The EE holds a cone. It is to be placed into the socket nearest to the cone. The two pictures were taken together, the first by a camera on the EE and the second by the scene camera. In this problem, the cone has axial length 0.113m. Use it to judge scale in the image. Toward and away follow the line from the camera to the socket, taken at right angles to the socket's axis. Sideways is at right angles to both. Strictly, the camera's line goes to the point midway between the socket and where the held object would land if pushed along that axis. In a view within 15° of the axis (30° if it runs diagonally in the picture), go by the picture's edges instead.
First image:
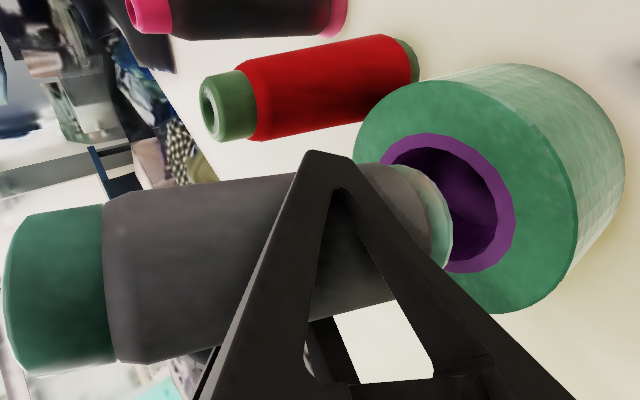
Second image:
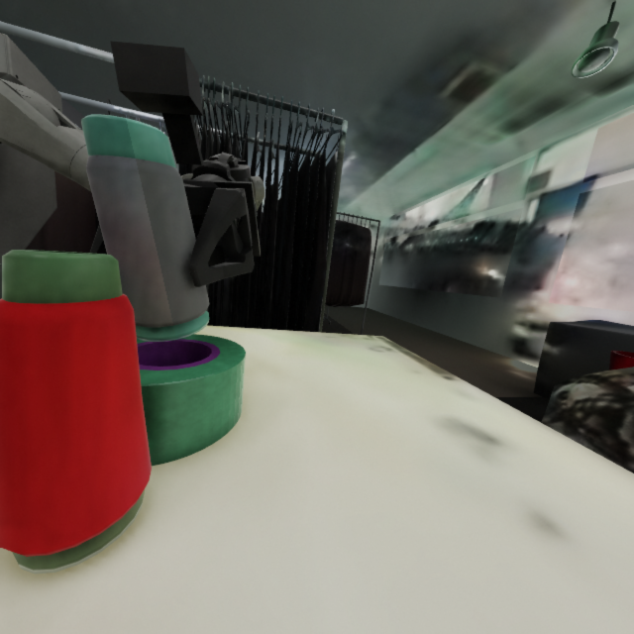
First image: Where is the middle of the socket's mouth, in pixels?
(432, 205)
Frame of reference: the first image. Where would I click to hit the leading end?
(400, 224)
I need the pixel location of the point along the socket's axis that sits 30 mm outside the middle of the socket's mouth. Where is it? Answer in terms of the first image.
(384, 233)
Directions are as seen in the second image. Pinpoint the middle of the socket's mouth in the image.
(172, 351)
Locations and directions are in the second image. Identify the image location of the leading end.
(172, 323)
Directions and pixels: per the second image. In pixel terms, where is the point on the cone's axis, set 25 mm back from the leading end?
(164, 290)
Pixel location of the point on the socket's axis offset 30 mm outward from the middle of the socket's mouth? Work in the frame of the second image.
(172, 311)
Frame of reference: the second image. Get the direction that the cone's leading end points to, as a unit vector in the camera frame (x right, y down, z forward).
[-0.05, 0.90, 0.43]
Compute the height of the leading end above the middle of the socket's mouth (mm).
20.9
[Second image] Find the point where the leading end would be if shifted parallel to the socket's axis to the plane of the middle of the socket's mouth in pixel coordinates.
(172, 351)
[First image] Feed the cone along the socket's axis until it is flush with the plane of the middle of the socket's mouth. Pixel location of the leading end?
(432, 206)
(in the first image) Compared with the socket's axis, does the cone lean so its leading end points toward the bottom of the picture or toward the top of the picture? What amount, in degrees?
16° down
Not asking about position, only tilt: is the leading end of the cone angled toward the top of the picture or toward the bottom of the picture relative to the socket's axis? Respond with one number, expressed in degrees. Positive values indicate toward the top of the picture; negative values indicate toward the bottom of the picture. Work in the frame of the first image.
-16
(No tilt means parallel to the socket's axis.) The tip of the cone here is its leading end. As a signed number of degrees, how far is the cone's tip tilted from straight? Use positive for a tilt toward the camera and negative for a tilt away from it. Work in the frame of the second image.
-12°
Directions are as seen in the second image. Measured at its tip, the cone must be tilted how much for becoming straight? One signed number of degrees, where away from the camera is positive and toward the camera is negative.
-12°
